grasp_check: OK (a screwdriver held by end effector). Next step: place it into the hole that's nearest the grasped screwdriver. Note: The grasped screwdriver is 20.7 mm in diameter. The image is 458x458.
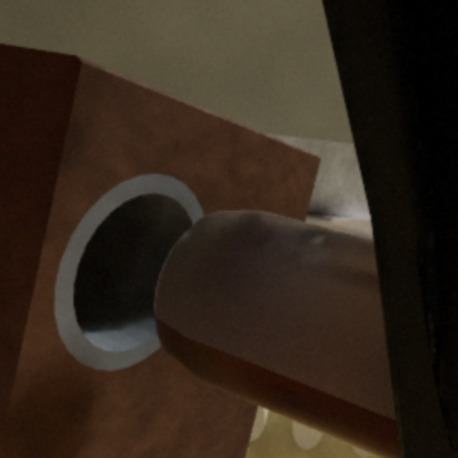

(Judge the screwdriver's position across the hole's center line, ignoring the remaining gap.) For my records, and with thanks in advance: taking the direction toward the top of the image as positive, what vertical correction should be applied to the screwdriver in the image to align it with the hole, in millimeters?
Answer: -1 mm

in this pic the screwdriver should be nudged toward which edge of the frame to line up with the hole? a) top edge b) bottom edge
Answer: b

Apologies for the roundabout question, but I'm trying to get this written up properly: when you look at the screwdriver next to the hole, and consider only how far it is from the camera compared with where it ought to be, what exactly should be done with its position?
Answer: Move it farther from the camera

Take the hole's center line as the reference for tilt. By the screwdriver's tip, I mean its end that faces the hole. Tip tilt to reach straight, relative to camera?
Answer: 2.9° away from the camera.

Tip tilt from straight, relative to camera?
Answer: 2.9° toward the camera.
